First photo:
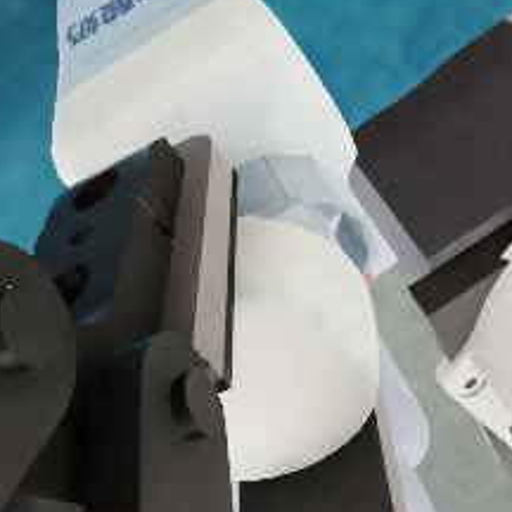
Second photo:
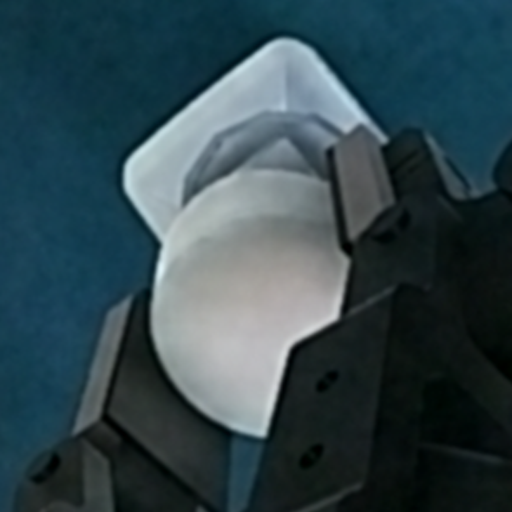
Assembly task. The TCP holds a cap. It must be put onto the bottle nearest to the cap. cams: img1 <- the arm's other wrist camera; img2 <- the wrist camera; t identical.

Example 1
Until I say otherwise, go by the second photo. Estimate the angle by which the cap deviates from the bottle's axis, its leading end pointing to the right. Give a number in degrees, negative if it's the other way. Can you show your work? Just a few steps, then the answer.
Leading end at [277, 281]
10 mm back along its center line: [278, 315]
If it were straight, that would be at [275, 293]
The difference has a component of 1.9 px to the right
At about 7.29 px/mm, that's 1.9 / 7.29 = 0.3 mm
Its rear end leans asin(0.3 / 10) = 2° that way, so its leading end points to the left
Answer: -2

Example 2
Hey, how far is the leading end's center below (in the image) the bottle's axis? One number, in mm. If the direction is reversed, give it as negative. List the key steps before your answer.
Leading end at [277, 281], bottle at [284, 216]
Gap along the axis ≈ 6.0 mm
Pushed straight on, it lands at [278, 274]
Its miss has a component of 58.1 px toward the bottom of the picture
Scale that way ≈ 6.39 px/mm
Offset = 58.1 / 6.39 = 9.1 mm
Answer: 9.1

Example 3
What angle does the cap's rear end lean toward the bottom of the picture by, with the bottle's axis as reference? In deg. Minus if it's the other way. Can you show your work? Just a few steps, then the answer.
Leading end at [277, 281]
10 mm back along its center line: [278, 315]
If it were straight, that would be at [275, 293]
The difference has a component of 22.4 px toward the bottom of the picture
At about 6.94 px/mm, that's 22.4 / 6.94 = 3.2 mm
Its rear end leans asin(3.2 / 10) = 19° that way, so its leading end points toward the top of the picture
Answer: 19
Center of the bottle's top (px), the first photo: [284, 276]
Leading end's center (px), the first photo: [242, 309]
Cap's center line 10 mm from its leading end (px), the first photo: [239, 367]
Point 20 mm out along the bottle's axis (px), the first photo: [335, 382]
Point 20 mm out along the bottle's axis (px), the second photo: [281, 233]
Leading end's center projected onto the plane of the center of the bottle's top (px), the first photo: [231, 279]
